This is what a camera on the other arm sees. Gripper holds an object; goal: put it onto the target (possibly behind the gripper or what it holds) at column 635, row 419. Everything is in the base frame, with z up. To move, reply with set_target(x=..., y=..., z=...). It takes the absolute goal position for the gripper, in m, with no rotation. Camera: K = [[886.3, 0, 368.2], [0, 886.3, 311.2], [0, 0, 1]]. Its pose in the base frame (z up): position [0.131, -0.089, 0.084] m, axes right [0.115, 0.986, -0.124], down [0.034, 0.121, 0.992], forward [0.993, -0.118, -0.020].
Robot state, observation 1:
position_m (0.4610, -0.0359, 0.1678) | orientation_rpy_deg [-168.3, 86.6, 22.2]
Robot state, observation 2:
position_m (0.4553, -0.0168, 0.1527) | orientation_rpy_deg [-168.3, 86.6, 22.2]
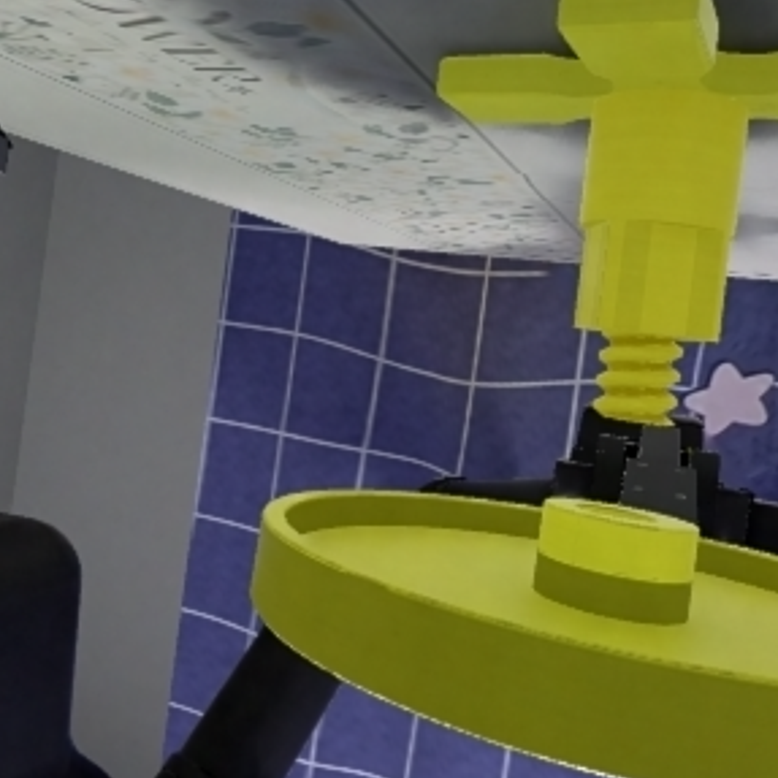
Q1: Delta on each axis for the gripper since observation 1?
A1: (-0.0057, 0.0191, -0.0151)
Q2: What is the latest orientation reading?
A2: [-168.3, 86.6, 22.2]
